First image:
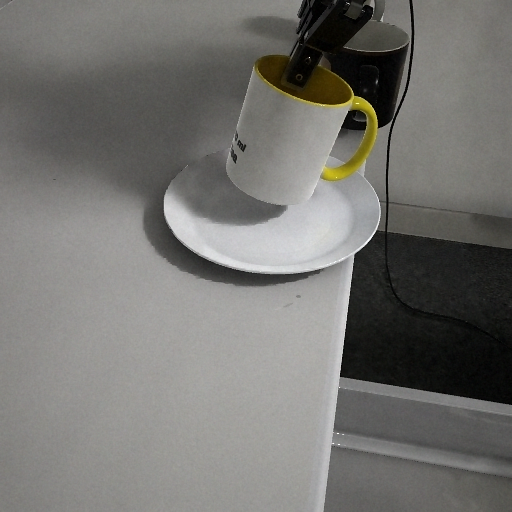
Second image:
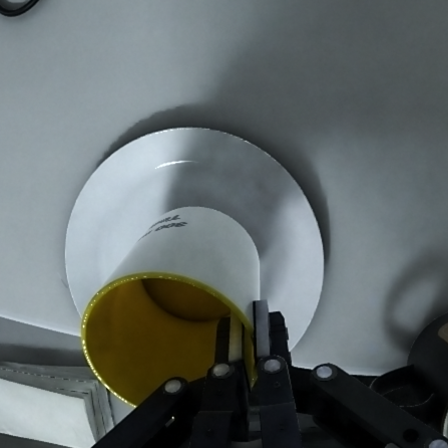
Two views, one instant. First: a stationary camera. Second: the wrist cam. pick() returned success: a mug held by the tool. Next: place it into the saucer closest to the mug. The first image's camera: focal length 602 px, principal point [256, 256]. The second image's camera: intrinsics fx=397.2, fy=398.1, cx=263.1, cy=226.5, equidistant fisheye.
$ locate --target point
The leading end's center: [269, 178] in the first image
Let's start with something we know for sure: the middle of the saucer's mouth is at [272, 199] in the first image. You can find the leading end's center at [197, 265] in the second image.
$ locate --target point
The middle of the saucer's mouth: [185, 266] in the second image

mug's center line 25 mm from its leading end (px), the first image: [278, 154]
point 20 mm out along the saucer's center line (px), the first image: [273, 180]
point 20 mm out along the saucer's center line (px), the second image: [178, 272]
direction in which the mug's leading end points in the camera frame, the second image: [0.00, -0.34, 0.94]
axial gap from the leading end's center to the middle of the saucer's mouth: 14 mm
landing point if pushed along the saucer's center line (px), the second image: [202, 261]
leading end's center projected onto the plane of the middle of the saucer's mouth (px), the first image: [268, 191]
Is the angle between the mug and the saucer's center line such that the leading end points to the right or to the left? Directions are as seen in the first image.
left
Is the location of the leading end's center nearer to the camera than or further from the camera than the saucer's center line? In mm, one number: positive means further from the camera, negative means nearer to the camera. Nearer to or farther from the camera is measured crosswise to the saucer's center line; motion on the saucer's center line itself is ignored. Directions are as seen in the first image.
12
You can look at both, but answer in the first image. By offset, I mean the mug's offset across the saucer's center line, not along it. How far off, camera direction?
12 mm too far from the camera.
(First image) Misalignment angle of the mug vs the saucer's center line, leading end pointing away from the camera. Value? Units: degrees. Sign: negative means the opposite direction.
-1.9
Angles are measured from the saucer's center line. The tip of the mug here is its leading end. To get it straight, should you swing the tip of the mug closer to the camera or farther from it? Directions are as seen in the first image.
farther
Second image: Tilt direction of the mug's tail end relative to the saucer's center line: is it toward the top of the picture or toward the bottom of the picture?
down
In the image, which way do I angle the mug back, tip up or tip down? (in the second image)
Tip down
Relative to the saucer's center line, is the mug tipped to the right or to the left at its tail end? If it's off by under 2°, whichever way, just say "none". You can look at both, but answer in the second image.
right
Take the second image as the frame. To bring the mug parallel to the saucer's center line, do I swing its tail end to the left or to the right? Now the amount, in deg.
left, 2.6°
